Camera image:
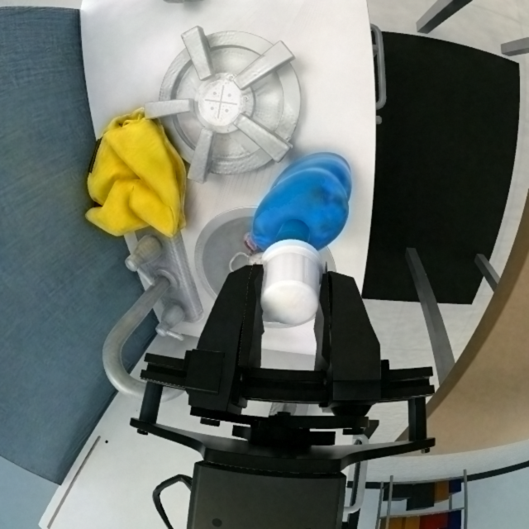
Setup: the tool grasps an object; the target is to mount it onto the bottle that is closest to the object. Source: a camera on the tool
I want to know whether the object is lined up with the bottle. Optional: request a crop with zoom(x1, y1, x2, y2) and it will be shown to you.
zoom(210, 200, 340, 330)
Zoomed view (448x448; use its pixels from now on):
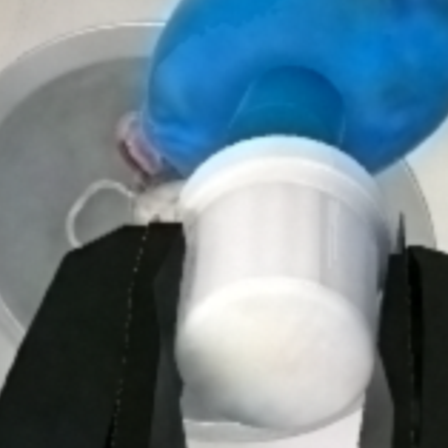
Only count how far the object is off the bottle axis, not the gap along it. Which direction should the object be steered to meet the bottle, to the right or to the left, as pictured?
It should be steered to the left.
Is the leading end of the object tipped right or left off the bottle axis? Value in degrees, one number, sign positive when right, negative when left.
-8
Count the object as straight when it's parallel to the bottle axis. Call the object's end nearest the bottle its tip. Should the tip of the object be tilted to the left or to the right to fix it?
The tip should be tilted to the right.
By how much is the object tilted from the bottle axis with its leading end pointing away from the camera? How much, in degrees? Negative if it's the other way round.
2
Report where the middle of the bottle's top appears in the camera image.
(279, 153)
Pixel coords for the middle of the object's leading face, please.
(281, 229)
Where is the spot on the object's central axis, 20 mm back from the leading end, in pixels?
(276, 340)
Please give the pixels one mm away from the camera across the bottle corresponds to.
6.3
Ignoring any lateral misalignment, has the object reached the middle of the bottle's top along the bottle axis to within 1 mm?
No
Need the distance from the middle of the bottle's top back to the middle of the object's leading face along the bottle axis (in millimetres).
19.1 mm
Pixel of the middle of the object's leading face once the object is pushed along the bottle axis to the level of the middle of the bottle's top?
(305, 151)
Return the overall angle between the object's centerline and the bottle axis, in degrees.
9°
